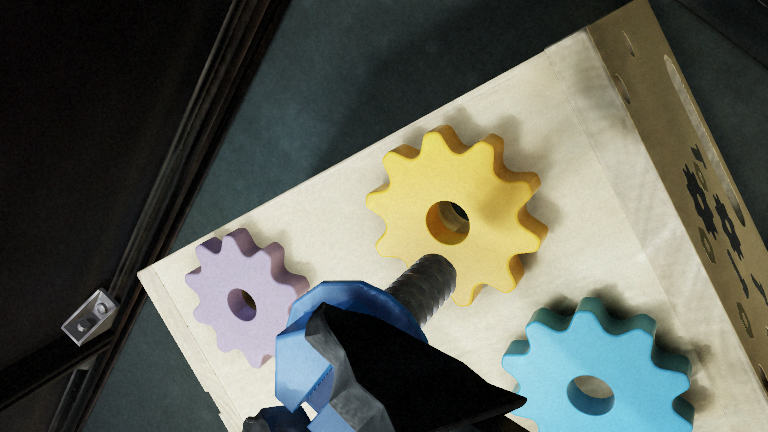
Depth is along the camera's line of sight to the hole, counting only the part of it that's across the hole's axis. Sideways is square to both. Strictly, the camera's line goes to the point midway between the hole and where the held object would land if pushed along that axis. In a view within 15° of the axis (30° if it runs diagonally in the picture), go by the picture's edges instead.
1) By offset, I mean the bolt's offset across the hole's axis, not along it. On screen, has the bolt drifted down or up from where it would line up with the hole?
Down
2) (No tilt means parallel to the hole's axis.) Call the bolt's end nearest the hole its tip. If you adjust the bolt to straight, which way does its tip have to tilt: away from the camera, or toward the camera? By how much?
Toward the camera, 3 degrees
